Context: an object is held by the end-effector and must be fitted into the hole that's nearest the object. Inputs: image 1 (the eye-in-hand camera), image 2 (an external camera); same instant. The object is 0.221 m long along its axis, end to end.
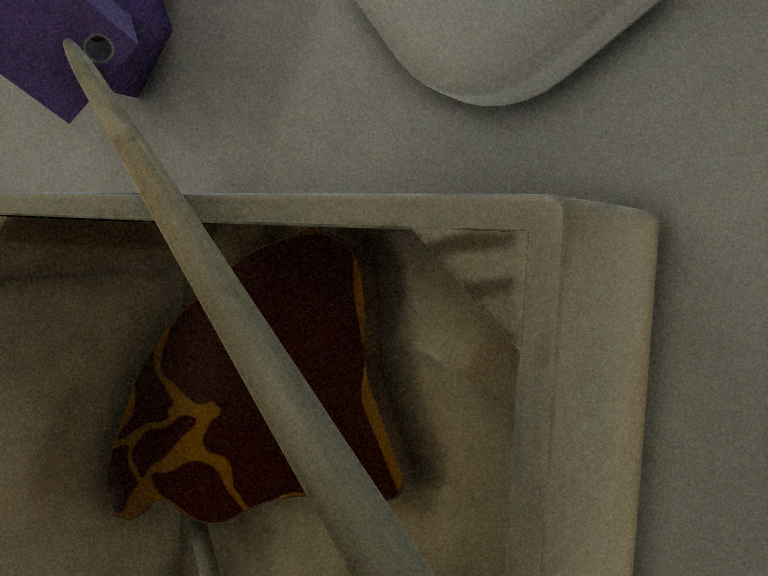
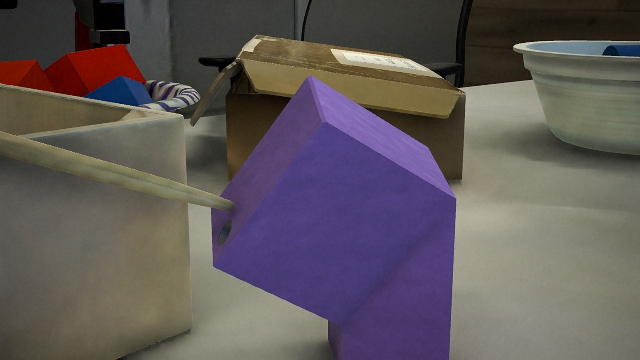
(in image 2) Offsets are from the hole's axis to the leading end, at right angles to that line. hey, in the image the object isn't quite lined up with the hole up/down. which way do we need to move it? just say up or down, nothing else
down
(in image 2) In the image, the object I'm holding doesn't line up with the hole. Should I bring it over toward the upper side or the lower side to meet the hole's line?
lower
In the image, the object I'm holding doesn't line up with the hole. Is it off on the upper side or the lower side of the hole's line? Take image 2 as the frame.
upper
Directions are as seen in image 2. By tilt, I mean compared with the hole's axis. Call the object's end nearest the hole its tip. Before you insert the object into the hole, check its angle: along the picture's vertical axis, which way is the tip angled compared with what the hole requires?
Up
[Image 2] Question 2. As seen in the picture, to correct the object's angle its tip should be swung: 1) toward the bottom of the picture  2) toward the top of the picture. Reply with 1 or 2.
1
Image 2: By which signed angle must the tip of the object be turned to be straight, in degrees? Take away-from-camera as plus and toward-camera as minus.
+2.0°
